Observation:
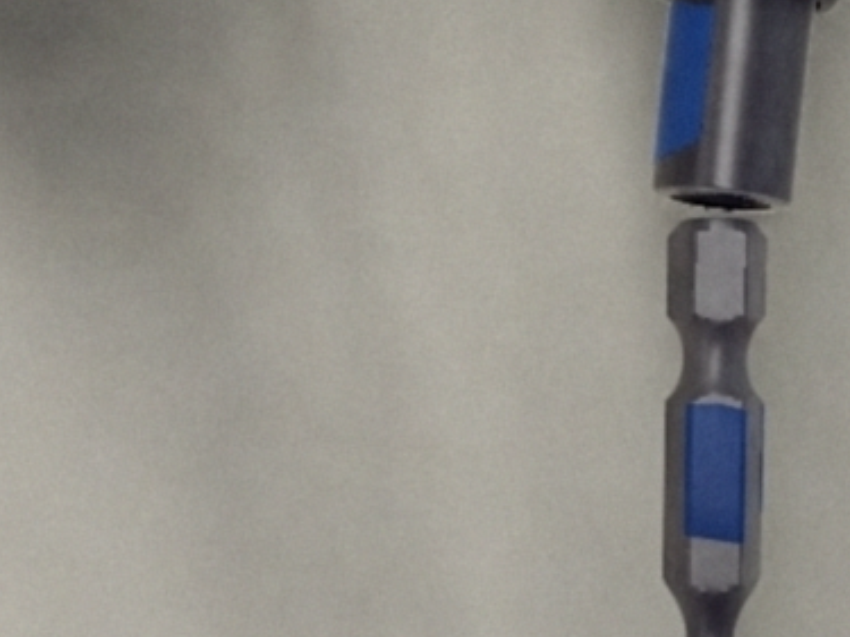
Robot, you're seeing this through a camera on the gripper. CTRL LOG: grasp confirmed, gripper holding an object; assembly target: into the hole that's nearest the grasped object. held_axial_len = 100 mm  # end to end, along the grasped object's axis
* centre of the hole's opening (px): [720, 202]
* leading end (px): [717, 220]
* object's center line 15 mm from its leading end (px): [713, 433]
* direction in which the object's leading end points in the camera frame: [0.01, -1.00, -0.07]
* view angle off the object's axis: 84°
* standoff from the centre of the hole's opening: 1.5 mm
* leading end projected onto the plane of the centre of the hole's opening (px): [720, 198]

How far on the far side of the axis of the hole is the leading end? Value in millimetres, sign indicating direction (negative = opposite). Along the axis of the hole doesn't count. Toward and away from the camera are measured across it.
-1.8
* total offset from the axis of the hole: 1.8 mm
